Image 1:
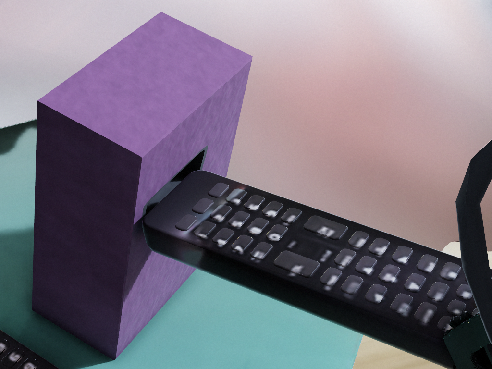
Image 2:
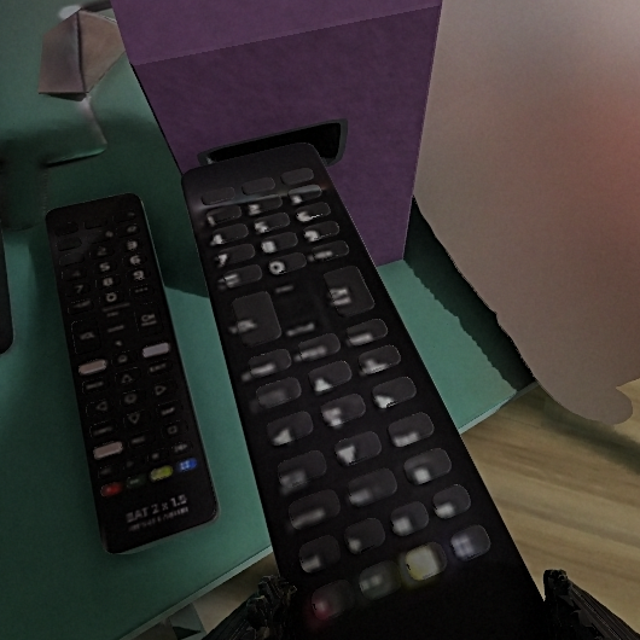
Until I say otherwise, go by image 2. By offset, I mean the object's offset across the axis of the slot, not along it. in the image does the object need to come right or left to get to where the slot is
right
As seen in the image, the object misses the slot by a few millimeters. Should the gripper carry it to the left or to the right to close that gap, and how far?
To the right, 10.7 mm
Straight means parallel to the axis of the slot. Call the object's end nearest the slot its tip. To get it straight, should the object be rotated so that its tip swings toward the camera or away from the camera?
Toward the camera
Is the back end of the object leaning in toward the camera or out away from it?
toward
